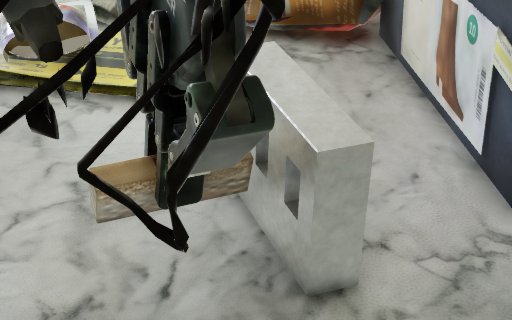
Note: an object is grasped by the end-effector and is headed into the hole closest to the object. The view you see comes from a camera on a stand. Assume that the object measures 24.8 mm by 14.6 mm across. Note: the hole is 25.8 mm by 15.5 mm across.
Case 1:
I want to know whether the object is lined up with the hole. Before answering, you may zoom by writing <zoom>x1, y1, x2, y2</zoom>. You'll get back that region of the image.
<zoom>60, 40, 300, 280</zoom>
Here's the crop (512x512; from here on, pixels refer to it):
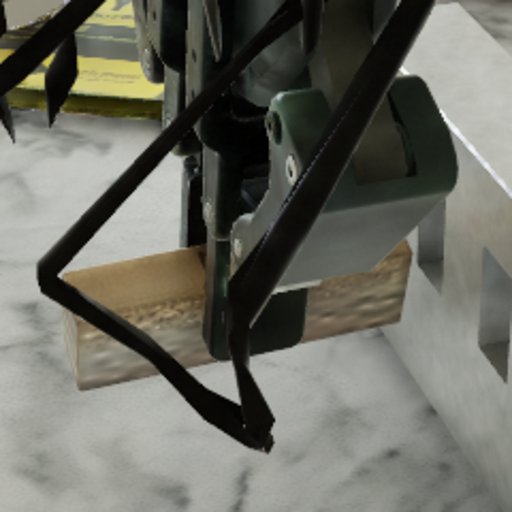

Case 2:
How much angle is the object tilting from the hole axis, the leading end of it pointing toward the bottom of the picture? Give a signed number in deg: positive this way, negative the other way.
-1

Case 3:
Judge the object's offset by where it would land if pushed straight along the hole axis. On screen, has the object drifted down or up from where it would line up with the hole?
Down

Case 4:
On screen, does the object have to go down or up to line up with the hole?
Up

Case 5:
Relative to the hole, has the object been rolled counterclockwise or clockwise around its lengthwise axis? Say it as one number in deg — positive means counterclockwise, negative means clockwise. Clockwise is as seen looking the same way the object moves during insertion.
-19

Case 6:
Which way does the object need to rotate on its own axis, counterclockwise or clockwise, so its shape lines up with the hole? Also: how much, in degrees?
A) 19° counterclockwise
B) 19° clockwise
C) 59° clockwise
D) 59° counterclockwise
A

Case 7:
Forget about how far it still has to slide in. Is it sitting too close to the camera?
No

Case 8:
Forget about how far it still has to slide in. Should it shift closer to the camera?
Yes

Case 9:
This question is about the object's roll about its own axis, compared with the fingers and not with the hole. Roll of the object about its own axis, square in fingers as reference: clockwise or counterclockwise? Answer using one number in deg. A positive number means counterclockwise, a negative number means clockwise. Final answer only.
-7
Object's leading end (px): [396, 265]
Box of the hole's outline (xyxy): [416, 165, 446, 297]
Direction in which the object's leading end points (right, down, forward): [0.93, -0.19, 0.32]
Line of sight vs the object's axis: 72°
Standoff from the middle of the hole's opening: 7 mm
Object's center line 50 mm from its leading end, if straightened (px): [182, 304]
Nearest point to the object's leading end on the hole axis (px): [399, 237]
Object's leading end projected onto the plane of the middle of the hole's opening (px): [427, 259]
